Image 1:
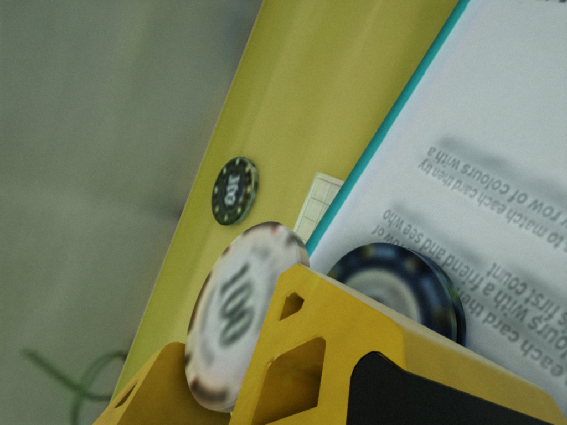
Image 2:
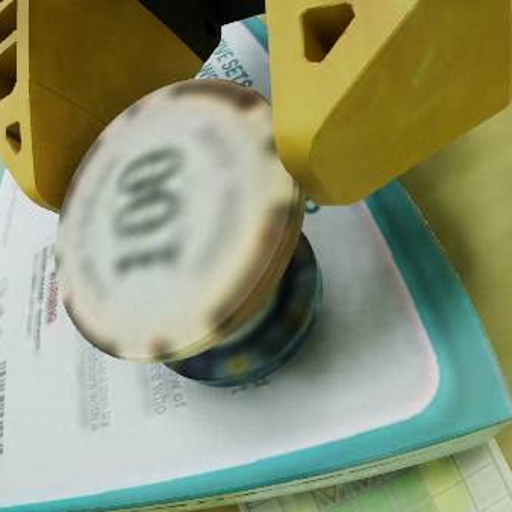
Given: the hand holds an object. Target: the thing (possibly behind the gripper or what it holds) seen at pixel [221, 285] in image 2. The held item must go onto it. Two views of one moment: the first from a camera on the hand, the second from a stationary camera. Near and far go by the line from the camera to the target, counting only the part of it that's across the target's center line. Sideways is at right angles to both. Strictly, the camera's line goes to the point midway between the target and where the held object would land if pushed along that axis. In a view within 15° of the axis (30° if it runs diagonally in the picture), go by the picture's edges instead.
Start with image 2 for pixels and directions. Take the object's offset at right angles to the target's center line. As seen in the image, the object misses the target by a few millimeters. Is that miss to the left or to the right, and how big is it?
To the right, 2.0 mm
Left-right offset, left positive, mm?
-2.0 mm
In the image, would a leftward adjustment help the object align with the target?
Yes
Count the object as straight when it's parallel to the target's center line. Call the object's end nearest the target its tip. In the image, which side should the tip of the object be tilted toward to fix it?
Left
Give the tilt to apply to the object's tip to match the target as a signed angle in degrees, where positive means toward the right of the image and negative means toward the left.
-12°
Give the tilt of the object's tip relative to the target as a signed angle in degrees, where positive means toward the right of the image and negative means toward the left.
+12°
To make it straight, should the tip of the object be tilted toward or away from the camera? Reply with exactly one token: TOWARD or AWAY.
TOWARD
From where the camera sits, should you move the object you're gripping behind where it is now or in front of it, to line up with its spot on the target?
Behind
